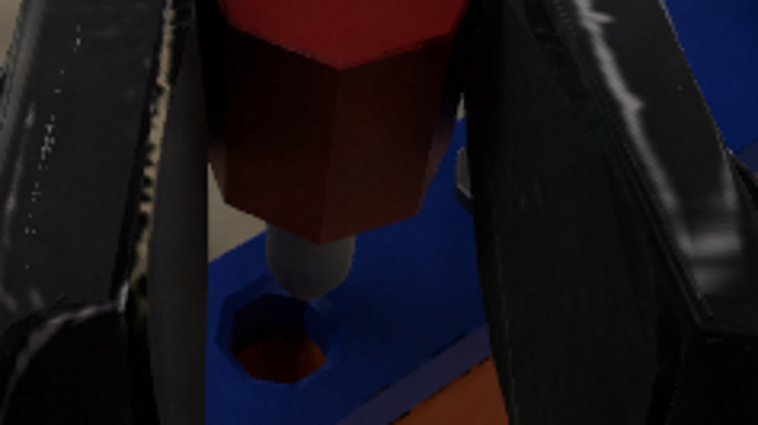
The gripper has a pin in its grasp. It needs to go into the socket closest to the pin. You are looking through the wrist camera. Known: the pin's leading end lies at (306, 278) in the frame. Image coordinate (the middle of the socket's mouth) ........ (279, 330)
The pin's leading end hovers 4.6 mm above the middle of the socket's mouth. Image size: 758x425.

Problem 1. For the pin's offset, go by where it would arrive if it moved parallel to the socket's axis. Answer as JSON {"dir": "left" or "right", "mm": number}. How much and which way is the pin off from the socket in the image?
{"dir": "right", "mm": 1.8}
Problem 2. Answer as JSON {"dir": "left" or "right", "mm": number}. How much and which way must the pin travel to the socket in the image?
{"dir": "left", "mm": 1.8}
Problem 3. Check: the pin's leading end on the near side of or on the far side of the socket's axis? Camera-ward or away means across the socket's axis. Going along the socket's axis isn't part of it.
Far side
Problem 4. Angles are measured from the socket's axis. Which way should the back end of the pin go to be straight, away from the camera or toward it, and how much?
Away from the camera, 7 degrees.
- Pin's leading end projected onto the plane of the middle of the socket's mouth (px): (303, 311)
